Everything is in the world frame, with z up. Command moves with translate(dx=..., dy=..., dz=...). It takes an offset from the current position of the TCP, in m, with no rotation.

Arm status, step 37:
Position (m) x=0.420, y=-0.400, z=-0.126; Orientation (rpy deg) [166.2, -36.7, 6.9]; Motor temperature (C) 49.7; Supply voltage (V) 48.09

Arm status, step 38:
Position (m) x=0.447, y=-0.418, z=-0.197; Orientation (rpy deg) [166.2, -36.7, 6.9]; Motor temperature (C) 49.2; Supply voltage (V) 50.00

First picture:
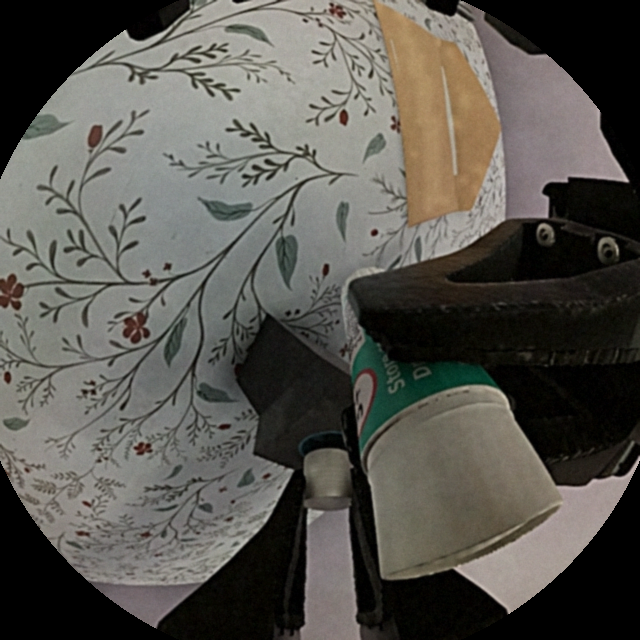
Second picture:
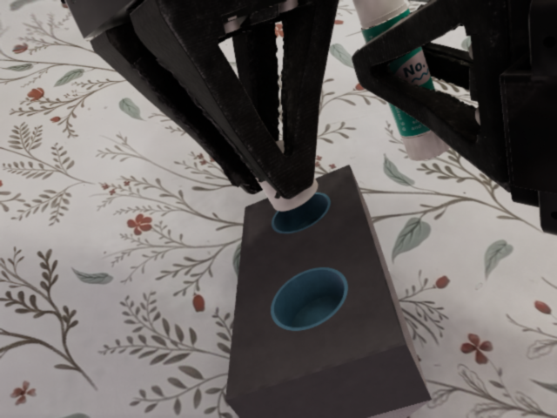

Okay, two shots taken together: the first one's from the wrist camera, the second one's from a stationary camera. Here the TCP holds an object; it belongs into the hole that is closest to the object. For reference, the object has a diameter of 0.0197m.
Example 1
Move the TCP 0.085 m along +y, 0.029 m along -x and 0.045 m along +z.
translate(dx=-0.029, dy=0.085, dz=0.045)
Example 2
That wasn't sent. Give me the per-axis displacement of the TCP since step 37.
x=0.027, y=-0.018, z=-0.071
